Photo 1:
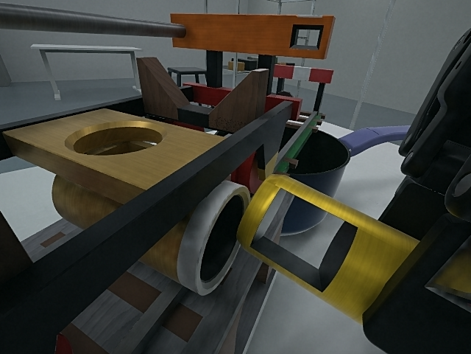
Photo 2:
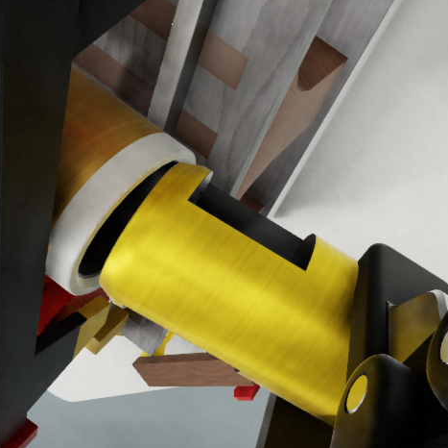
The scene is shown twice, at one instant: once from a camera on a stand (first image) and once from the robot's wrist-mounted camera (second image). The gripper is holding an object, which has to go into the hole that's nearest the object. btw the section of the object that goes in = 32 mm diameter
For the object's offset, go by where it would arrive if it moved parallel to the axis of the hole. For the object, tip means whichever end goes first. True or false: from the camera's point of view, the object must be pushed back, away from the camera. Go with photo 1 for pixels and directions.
False
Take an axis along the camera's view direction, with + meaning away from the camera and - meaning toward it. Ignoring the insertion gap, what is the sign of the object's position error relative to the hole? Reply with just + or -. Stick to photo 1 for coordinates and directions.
+
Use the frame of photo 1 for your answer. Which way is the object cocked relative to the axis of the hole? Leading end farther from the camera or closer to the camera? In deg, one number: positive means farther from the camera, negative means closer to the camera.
-4
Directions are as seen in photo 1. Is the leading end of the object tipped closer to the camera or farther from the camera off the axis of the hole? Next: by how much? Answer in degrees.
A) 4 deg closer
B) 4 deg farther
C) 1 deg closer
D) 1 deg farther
A
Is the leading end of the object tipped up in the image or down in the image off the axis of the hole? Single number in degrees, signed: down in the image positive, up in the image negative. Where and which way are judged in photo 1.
-9
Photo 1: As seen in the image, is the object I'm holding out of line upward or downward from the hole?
upward
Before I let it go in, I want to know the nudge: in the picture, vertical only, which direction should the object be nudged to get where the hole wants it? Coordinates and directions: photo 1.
Down
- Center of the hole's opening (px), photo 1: x=227, y=238
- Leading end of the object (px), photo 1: x=255, y=206
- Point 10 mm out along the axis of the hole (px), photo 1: x=252, y=248
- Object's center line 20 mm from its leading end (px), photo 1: x=304, y=233
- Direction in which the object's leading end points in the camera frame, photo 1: [-0.84, -0.45, 0.31]
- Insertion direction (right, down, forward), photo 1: [-0.89, -0.29, 0.35]
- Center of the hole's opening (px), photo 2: x=137, y=222
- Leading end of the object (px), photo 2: x=142, y=221
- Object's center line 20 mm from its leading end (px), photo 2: x=227, y=271
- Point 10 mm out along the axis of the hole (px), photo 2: x=172, y=247
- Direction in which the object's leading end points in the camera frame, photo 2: [-0.84, -0.53, -0.12]
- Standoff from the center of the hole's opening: 5.1 mm
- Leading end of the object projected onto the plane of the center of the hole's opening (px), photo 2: x=122, y=206
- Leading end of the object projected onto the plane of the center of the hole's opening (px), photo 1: x=244, y=202
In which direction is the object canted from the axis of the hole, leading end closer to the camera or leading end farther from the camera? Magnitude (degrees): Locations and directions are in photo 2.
8 deg closer
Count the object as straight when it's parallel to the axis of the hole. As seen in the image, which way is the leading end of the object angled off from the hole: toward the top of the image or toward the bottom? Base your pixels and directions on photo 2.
bottom
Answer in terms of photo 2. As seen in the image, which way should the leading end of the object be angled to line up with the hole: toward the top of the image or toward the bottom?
top
